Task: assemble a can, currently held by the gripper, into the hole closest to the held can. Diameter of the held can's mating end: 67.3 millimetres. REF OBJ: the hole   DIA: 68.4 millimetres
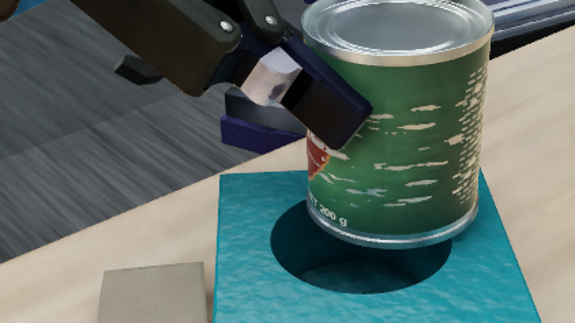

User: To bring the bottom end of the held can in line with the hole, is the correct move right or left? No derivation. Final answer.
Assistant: Left
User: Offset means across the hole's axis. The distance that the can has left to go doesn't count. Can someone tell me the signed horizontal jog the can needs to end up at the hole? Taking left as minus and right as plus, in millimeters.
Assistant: -11.5 mm
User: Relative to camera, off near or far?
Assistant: Far
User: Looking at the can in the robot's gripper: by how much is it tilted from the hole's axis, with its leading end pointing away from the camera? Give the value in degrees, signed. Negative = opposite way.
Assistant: -0.9
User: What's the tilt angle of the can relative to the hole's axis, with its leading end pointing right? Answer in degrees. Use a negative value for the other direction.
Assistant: 0.8
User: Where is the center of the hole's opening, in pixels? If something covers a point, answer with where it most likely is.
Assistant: (360, 237)
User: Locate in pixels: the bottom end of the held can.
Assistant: (391, 201)
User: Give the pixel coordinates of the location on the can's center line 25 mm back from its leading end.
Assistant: (393, 145)
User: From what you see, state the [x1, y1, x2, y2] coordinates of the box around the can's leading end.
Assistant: [307, 159, 478, 249]
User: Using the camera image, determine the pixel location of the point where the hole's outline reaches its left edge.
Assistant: (270, 234)
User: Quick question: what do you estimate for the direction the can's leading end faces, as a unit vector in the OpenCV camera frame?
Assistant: [0.05, 0.82, 0.57]
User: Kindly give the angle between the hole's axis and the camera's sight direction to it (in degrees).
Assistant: 54.8
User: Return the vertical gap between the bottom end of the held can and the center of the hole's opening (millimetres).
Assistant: 2.1
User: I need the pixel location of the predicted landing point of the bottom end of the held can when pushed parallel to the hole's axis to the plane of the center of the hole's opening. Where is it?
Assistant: (391, 205)
